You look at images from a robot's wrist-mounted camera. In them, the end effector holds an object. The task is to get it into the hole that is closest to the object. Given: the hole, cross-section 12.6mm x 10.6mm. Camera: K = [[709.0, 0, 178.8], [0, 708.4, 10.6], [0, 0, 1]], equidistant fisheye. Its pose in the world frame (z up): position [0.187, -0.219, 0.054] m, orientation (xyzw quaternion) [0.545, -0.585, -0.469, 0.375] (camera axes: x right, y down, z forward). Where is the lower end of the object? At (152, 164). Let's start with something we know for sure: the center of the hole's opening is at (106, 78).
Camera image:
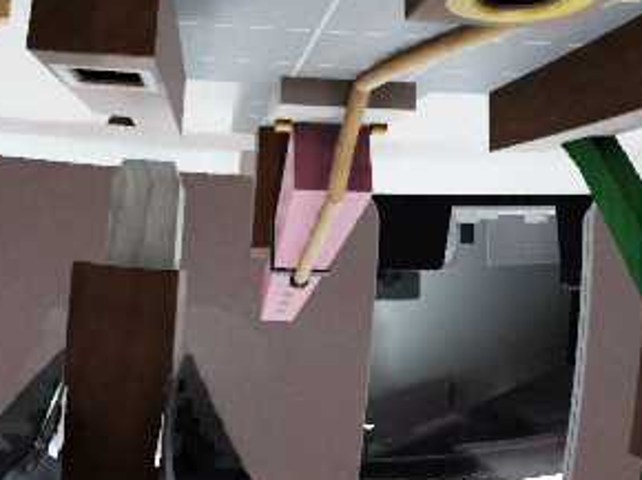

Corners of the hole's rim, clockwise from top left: (63, 67), (137, 73), (145, 88), (79, 84)
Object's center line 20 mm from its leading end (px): (142, 292)
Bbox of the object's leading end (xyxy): [119, 157, 181, 170]
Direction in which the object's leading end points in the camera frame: [0.07, -0.93, 0.35]
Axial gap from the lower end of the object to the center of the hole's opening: 13.1 mm
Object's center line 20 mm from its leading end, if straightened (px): (142, 292)
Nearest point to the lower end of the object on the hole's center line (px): (98, 160)
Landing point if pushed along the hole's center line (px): (158, 81)

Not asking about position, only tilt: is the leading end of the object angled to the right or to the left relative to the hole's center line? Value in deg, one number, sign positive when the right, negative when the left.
0

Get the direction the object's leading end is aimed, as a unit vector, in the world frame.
[-0.07, 0.01, -1.00]

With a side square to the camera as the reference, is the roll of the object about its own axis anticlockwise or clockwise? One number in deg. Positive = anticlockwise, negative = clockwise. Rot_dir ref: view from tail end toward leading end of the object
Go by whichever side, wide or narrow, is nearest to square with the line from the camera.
6

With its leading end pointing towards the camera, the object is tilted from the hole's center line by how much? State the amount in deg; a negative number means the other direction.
-4

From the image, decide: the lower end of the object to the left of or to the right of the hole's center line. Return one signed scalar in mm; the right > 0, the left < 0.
8.3

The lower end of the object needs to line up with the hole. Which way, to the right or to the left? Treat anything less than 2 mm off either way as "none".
Left

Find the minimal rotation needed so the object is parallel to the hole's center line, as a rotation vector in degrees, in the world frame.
[-1, -4, 0]
